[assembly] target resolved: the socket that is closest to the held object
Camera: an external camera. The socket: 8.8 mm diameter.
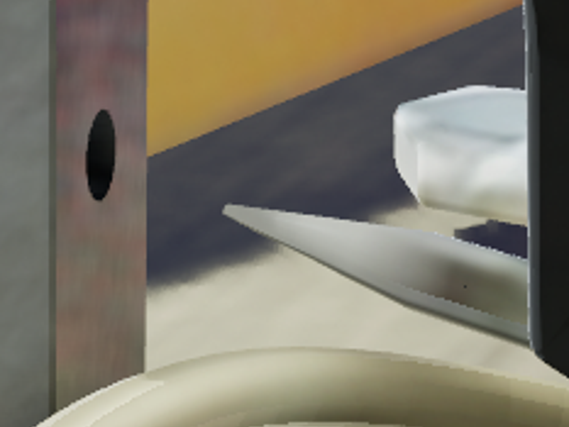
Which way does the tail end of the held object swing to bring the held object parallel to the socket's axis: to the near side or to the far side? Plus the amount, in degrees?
7.4° to the far side

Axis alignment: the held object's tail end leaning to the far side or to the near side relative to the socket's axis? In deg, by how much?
7.4° to the near side

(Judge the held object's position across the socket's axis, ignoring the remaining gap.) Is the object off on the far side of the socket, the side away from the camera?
No

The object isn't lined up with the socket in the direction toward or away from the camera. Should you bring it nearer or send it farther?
Farther

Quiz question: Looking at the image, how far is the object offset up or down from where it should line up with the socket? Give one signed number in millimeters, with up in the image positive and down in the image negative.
-4.2 mm

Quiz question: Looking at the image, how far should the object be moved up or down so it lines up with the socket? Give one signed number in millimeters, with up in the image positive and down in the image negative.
+4.2 mm

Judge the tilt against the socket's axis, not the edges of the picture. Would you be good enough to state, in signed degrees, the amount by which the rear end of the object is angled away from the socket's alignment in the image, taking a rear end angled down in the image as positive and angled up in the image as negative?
+12.5°

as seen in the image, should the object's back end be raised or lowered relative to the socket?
it should be raised.
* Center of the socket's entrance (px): [101, 155]
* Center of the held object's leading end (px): [225, 209]
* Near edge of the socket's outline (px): [86, 154]
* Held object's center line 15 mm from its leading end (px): [374, 255]
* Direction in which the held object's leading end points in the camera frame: [-0.87, -0.25, 0.42]
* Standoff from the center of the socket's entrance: 13.3 mm
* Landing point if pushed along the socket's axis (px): [87, 200]
